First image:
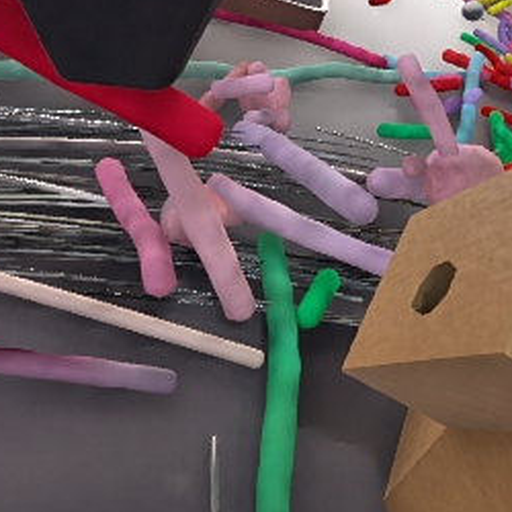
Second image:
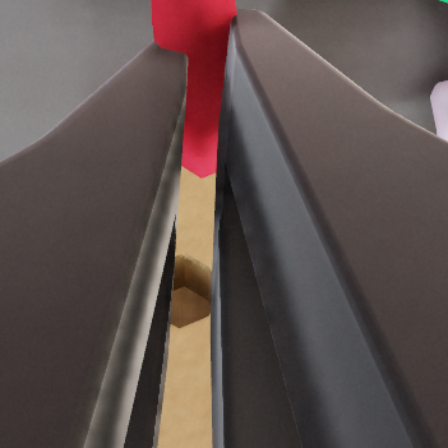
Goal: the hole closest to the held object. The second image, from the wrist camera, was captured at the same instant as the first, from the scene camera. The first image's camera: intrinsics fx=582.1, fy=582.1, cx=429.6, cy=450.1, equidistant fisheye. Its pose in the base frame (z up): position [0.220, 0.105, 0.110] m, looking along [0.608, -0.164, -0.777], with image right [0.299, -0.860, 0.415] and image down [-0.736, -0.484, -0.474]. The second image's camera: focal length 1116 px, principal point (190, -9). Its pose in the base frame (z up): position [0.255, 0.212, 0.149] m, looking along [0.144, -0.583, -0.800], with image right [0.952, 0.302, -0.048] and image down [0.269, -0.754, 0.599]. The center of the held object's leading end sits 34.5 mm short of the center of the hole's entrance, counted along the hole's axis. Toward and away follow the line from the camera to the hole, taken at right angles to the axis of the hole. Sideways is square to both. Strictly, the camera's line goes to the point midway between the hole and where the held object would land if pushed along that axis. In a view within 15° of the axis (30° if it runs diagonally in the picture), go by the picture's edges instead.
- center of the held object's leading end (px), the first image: (217, 144)
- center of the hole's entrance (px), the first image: (432, 288)
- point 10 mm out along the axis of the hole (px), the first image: (374, 250)
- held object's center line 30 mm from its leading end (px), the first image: (24, 28)
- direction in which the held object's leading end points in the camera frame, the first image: [0.71, 0.40, 0.58]
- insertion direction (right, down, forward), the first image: [0.76, 0.38, 0.53]
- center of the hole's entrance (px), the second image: (182, 289)
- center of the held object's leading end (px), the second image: (203, 155)
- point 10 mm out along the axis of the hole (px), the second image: (182, 256)
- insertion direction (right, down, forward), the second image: [-0.01, 0.60, 0.80]
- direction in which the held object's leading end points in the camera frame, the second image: [0.00, 0.55, 0.84]
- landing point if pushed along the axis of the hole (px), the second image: (198, 291)
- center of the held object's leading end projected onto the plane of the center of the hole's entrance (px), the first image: (433, 278)
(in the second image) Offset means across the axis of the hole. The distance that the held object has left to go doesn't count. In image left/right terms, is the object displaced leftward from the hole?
No
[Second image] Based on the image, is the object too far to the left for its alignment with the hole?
No
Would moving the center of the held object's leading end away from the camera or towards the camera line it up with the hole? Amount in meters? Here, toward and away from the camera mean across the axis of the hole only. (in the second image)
away, 0.0002 m
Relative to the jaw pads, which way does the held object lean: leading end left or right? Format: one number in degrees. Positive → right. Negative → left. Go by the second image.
2
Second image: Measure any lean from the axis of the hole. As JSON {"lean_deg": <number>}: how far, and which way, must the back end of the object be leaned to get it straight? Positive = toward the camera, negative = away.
{"lean_deg": -4}
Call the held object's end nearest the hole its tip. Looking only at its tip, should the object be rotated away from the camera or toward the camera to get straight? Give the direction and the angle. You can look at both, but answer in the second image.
Toward the camera, 4°
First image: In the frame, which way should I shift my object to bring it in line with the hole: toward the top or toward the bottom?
bottom
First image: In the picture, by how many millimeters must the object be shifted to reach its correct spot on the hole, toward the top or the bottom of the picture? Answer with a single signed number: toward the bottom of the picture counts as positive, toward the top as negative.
+1.2 mm
